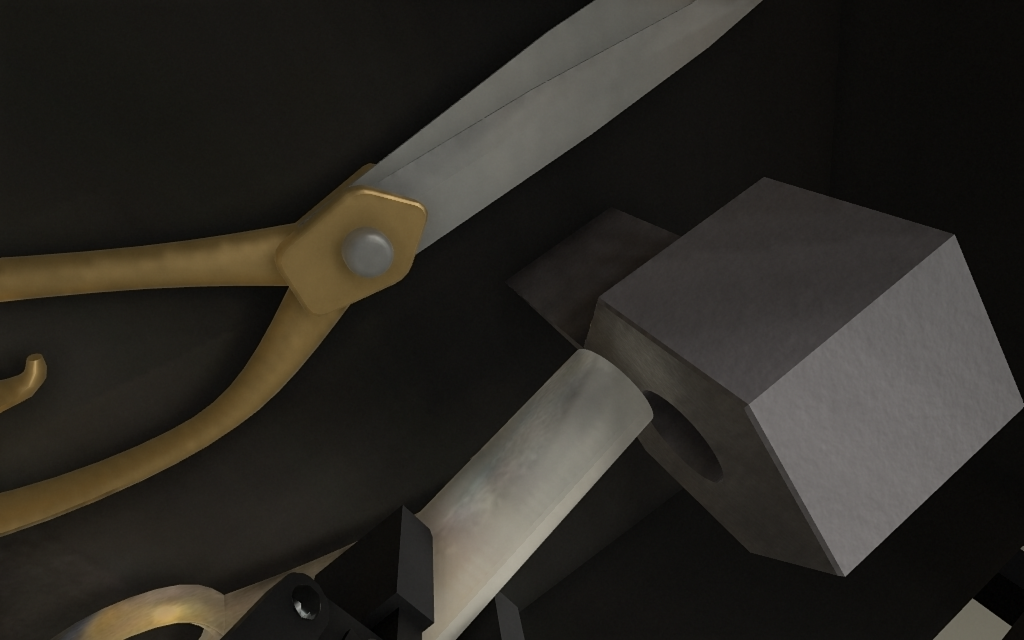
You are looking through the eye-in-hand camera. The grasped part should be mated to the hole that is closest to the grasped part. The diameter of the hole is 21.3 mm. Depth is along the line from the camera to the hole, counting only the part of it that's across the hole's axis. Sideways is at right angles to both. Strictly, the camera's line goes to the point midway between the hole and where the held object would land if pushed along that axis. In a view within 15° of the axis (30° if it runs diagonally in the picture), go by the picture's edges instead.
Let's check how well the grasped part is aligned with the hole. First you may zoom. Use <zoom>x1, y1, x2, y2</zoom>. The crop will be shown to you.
<zoom>280, 130, 750, 600</zoom>
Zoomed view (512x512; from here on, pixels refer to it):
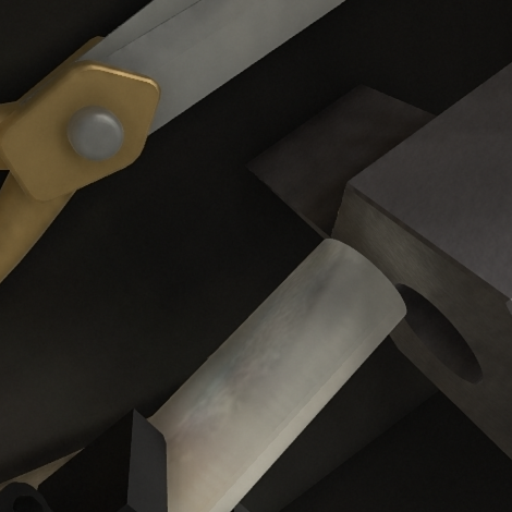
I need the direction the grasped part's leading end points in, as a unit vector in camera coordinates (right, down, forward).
[0.70, -0.68, 0.21]
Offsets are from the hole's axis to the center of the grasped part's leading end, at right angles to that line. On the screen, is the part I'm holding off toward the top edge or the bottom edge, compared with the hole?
top
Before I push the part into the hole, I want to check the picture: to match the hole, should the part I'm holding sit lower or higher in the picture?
lower
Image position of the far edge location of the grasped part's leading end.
(356, 286)
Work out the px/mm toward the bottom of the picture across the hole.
6.1
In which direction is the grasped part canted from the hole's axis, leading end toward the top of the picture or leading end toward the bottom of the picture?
Up
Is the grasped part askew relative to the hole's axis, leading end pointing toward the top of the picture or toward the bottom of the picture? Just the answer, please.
Up
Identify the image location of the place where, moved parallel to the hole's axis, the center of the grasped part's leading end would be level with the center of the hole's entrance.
(386, 258)
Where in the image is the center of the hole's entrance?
(434, 333)
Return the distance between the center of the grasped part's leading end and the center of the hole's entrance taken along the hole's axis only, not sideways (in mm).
5.0 mm
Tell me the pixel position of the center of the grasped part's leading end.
(364, 276)
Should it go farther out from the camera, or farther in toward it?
Farther out from the camera, 6.9 mm.
